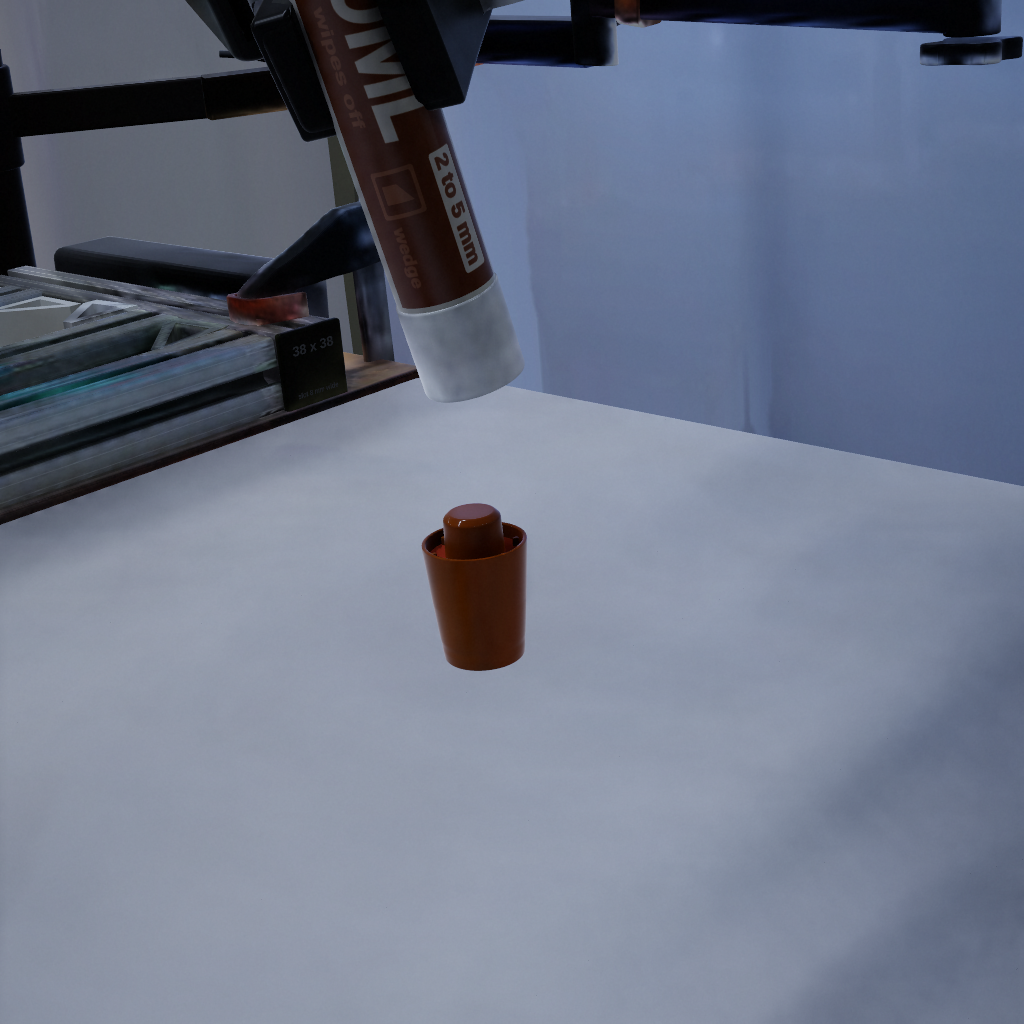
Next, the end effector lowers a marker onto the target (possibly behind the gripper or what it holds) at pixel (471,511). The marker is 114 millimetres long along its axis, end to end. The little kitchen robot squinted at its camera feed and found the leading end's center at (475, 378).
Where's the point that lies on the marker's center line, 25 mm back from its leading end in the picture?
(430, 244)

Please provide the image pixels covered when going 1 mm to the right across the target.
5.7

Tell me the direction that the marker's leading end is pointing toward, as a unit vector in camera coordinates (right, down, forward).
[0.29, 0.85, 0.44]

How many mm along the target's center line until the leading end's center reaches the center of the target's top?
23.7 mm

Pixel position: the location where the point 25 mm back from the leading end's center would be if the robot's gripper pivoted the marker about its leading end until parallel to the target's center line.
(462, 234)

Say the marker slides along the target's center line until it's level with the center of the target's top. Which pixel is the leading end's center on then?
(487, 507)

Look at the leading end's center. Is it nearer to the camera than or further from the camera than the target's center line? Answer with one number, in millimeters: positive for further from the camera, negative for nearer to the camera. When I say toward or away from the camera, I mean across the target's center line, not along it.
1.2

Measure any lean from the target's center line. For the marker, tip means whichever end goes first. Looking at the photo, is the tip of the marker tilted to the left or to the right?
To the right.

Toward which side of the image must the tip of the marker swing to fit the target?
Left

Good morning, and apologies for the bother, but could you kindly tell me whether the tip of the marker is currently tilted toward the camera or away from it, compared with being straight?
Away

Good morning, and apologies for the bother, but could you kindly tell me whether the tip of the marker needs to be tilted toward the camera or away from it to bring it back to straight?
Toward
